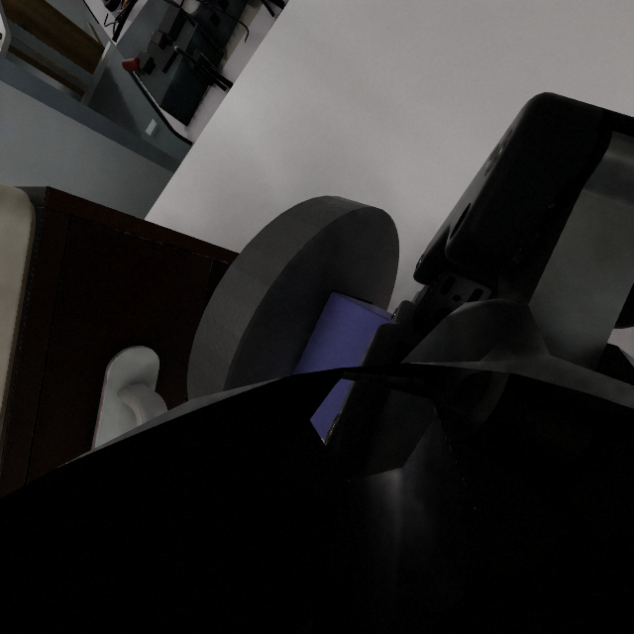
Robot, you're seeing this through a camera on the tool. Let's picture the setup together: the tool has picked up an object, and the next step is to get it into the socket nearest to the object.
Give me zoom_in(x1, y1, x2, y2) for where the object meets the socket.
zoom_in(200, 250, 420, 470)
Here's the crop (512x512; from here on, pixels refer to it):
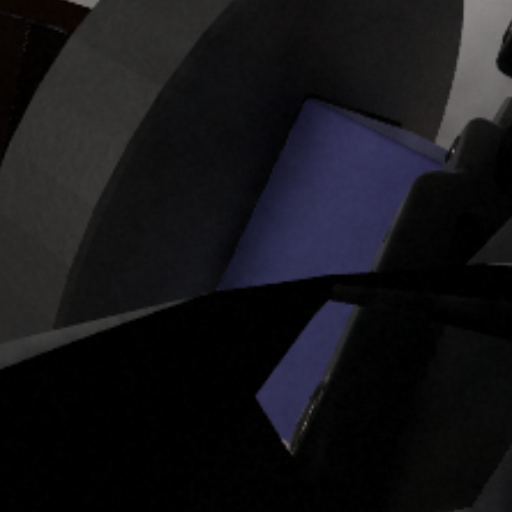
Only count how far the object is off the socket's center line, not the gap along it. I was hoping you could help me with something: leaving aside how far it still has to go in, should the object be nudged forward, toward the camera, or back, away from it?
back
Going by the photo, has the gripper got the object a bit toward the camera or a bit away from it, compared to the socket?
A bit toward the camera, 4 mm.
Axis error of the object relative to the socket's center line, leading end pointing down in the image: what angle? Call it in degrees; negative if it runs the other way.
-1.0
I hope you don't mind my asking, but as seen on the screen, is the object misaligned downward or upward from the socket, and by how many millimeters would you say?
Downward, 1 mm
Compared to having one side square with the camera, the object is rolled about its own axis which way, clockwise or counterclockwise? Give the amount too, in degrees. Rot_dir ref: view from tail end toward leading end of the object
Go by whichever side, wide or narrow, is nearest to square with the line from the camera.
Counterclockwise, 14.7 deg
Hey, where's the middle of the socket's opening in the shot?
(310, 222)
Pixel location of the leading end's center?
(309, 228)
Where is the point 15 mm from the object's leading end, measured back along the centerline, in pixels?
(362, 261)
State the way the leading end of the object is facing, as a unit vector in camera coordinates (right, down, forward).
[-0.76, -0.44, 0.48]
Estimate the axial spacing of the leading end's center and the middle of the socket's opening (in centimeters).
0.2 cm
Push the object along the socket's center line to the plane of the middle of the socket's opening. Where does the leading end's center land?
(302, 223)
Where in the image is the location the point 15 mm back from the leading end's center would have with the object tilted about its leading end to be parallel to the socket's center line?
(363, 260)
